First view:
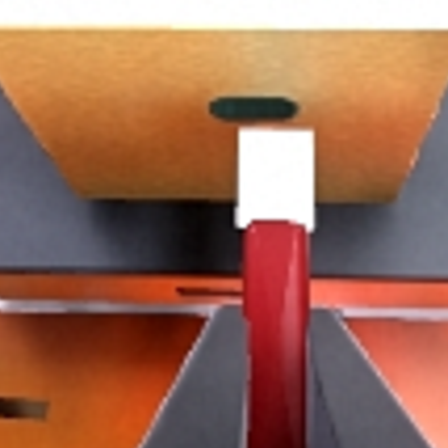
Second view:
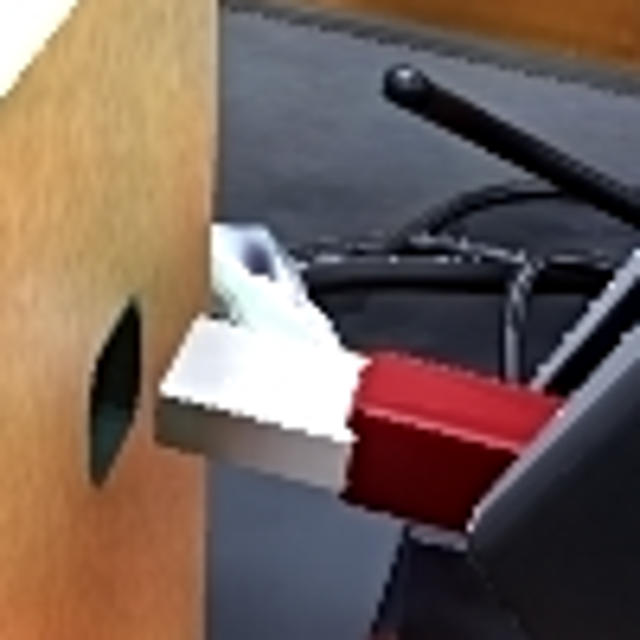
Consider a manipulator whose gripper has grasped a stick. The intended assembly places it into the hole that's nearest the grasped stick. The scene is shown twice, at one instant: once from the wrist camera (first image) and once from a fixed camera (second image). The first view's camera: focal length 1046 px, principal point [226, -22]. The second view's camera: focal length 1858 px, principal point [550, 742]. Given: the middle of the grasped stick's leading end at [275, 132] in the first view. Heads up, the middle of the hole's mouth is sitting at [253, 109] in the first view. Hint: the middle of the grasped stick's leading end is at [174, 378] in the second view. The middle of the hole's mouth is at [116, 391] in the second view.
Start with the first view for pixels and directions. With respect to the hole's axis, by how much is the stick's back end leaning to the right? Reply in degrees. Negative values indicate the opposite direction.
0
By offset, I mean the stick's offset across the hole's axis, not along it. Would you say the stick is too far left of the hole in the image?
No
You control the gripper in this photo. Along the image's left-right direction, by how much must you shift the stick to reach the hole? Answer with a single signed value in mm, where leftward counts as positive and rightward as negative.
+2.4 mm
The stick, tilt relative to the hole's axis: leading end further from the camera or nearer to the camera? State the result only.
Nearer
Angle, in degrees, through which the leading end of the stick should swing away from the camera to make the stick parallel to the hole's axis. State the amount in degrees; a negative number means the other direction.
4
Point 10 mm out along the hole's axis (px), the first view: [252, 201]
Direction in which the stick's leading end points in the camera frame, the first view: [0.02, -0.93, 0.37]
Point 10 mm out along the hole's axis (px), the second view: [300, 429]
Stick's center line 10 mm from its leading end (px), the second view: [354, 424]
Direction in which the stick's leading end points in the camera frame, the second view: [-0.97, -0.24, -0.05]
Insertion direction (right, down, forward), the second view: [-0.98, -0.20, -0.01]
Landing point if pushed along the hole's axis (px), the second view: [129, 369]
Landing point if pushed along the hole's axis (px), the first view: [275, 110]
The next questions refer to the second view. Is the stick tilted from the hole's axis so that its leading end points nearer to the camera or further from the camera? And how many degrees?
2° nearer
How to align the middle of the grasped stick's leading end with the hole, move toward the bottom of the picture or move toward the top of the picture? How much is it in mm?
1.3 mm down
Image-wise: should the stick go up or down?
Down
